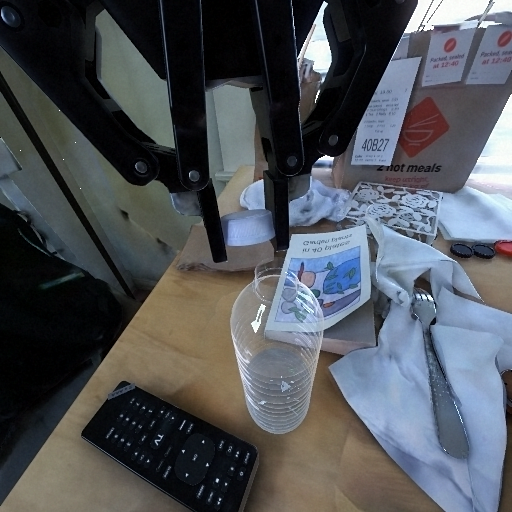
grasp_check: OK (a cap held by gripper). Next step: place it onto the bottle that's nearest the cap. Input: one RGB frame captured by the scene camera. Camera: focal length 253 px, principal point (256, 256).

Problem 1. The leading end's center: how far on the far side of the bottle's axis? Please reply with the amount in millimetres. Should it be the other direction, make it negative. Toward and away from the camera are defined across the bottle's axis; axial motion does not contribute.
4.8
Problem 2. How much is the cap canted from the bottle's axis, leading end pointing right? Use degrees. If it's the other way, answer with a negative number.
4
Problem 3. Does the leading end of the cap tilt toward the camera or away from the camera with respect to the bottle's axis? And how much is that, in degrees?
22° toward
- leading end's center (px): (248, 237)
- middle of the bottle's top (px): (276, 283)
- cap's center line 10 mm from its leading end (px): (245, 218)
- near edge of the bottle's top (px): (278, 302)
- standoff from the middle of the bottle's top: 30.4 mm
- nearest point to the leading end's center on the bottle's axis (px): (275, 241)
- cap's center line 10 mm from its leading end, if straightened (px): (247, 221)
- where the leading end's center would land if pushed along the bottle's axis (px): (252, 278)
